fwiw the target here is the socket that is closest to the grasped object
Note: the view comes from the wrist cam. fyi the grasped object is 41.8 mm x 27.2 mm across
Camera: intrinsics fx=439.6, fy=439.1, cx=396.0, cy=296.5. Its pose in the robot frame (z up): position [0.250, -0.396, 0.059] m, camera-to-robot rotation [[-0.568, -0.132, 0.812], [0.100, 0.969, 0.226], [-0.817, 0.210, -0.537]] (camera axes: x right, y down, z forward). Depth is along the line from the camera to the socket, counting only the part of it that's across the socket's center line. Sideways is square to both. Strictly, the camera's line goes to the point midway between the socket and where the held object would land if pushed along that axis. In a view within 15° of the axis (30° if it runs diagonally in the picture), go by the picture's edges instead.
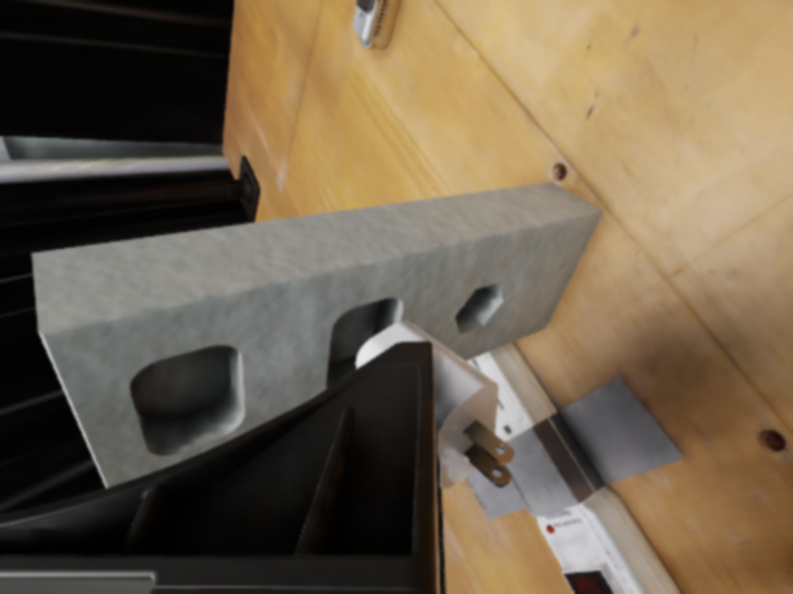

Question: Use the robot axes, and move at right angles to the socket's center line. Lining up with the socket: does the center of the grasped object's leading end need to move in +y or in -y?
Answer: +y

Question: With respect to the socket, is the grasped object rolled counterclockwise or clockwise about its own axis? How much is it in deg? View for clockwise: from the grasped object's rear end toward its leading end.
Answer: Counterclockwise, 13 deg

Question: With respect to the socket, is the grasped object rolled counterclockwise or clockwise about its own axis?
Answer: Counterclockwise

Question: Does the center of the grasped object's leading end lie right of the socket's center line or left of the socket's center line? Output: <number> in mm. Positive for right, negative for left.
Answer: 2.1

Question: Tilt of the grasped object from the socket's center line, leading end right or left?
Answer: Left

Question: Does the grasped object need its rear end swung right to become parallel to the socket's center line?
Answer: No

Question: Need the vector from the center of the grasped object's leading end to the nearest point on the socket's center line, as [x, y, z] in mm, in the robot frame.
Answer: [0.8, 1.5, 1.4]

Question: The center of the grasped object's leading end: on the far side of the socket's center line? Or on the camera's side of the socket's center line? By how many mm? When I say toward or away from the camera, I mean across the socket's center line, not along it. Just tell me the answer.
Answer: Camera's side, 0.7 mm

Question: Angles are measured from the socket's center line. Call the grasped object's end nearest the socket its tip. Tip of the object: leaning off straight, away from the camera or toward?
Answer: Away

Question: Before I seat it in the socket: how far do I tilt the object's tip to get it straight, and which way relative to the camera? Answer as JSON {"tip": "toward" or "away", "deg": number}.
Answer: {"tip": "toward", "deg": 4}

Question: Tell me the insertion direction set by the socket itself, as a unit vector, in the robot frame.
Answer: [0.88, -0.48, 0.00]

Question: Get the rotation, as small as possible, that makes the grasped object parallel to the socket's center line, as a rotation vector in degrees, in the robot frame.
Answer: [2, 5, -9]

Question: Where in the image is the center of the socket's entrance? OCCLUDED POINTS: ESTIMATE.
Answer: (364, 347)

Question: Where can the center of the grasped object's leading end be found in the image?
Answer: (389, 369)

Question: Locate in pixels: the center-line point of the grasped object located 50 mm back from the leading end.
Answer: (489, 455)

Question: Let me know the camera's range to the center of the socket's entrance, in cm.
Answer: 18.1 cm

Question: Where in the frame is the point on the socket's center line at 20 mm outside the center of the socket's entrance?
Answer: (390, 381)

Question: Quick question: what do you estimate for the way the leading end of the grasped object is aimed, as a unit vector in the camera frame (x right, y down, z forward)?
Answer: [-0.64, -0.43, 0.64]

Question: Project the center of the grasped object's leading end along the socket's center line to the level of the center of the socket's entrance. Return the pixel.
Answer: (367, 343)

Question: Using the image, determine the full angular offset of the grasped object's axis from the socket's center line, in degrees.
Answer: 10 deg
